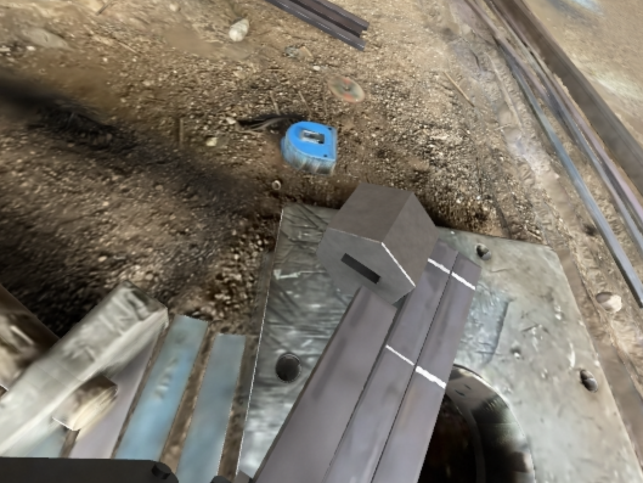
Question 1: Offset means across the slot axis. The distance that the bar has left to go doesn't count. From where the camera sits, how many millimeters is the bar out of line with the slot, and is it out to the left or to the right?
17.1 mm, to the right
